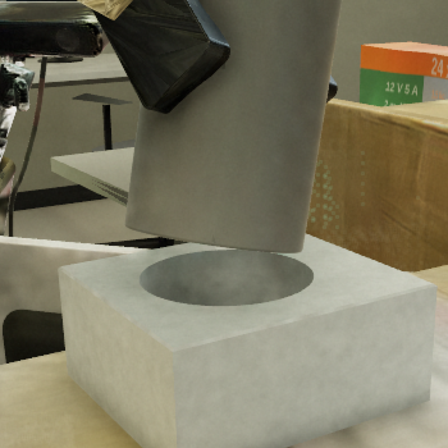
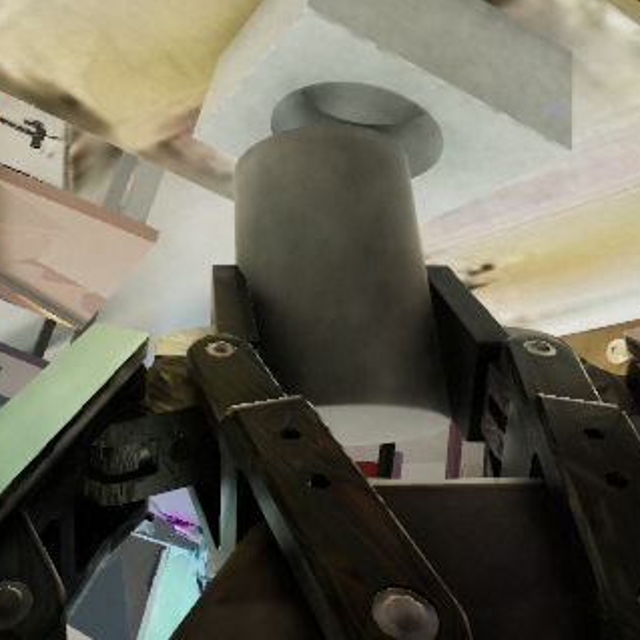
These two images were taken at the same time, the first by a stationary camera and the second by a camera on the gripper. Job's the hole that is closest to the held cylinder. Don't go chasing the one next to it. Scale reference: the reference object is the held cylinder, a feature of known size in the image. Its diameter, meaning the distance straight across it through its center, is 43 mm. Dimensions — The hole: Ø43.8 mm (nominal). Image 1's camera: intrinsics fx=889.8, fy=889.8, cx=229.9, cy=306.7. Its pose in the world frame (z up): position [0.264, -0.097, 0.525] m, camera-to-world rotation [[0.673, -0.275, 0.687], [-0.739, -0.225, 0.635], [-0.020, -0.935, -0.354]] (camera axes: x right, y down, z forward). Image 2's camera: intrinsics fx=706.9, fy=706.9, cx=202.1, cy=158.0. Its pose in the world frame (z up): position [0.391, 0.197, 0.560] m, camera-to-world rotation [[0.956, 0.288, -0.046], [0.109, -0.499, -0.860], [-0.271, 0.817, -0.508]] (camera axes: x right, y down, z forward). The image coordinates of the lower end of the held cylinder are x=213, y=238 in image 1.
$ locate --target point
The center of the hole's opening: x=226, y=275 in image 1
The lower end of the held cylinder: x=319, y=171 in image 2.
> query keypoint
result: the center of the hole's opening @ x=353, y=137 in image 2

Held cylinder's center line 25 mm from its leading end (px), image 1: x=228, y=133
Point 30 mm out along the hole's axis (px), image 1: x=223, y=156
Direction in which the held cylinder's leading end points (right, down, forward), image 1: [-0.15, 0.98, 0.15]
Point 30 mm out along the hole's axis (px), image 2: x=333, y=240
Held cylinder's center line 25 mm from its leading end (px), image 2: x=327, y=263
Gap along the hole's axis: 0.0114 m
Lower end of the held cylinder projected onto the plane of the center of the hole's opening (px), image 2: x=327, y=134
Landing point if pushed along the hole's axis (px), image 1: x=214, y=283
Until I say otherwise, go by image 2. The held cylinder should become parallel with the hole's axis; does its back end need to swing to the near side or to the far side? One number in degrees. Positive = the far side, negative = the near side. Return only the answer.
-1.3
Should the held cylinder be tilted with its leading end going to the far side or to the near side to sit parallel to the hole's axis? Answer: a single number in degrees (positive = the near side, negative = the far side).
-1.3
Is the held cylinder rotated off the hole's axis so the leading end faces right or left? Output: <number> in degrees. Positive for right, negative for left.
-15.4
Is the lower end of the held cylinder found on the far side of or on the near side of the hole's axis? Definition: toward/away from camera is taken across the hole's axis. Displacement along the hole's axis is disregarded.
Far side
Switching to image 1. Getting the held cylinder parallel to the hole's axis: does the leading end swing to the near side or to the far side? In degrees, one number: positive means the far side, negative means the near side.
12.1
